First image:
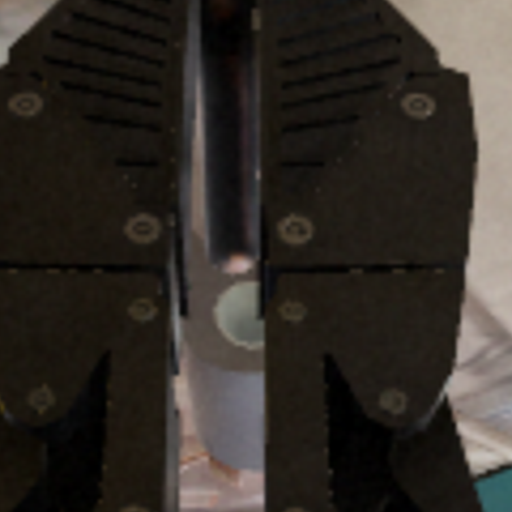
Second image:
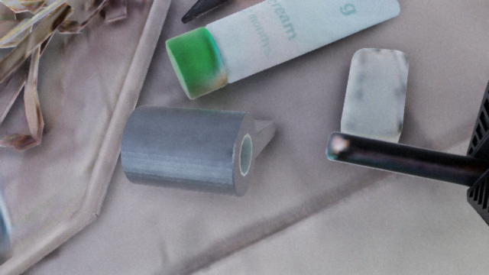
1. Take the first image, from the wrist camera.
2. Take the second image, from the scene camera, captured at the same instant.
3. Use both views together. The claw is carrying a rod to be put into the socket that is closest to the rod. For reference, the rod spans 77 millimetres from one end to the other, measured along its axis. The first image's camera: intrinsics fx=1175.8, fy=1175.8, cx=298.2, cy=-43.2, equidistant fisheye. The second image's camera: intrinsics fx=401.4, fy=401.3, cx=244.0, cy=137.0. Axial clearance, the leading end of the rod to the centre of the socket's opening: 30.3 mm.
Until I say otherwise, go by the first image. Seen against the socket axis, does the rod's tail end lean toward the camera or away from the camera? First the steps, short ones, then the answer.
Leading end at [232, 258]
50 mm back along its center line: [227, 37]
If it were straight, that would be at [220, 70]
The difference has a component of 36.4 px away from the camera
At about 3.81 px/mm, that's 36.4 / 3.81 = 9.6 mm
Its tail end leans asin(9.6 / 50) = 11° that way, so its leading end points toward the camera
So: away
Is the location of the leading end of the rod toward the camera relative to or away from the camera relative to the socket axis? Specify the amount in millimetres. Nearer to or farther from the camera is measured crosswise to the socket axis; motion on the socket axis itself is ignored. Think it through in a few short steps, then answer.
The first image: leading end at [232, 258], socket at [252, 314]
The second image: leading end at [328, 144], socket at [246, 154]
Let g be the gap along the axis, d the offset away from the first image's camera, and s the offset to the right in the first image
s ≈ -3.5 mm
In the first image it looks 11.2 mm out along the axis: 0.59 g + 0.8 d + 0.01 s = 11.2
In the second image it looks 27.7 mm out along the axis: 0.97 g + 0.23 d - 0.09 s = 27.7
Solving: g = 30.2 mm, d = -8.2 mm
So: toward, 8.2 mm
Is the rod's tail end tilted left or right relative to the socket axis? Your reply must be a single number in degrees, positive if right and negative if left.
2
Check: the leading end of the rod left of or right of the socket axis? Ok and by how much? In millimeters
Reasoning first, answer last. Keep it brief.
Leading end at [232, 258], socket at [252, 314]
Gap along the axis ≈ 30.3 mm
Pushed straight in, it lands at [238, 346]
Its miss has a component of 15.9 px left
Scale that way ≈ 4.59 px/mm
Offset = 15.9 / 4.59 = 3.5 mm
So: left, 3.5 mm
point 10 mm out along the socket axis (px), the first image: [250, 287]
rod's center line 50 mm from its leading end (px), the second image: [478, 173]
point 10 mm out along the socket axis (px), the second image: [272, 157]
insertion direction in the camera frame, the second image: [-0.96, -0.08, 0.25]
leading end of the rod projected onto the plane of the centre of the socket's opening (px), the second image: [243, 137]
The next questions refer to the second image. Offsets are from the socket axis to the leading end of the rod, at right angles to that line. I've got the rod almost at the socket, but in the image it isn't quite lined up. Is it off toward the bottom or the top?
top
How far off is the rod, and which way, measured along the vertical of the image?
6.4 mm toward the top
